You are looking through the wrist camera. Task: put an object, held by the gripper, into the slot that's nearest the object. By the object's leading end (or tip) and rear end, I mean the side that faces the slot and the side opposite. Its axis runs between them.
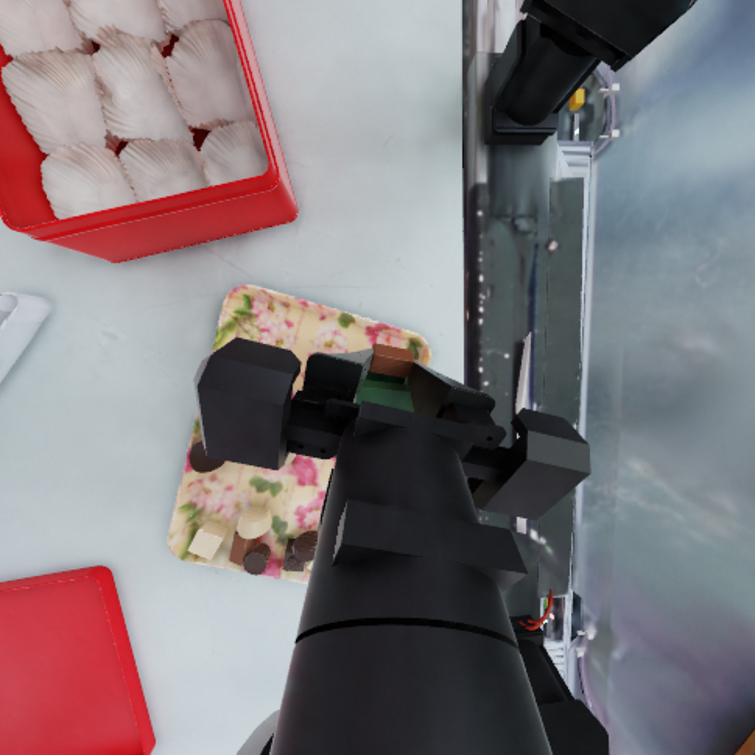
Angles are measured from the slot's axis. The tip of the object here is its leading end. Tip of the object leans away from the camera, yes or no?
Yes
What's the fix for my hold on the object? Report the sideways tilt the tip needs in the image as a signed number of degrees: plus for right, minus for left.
8°
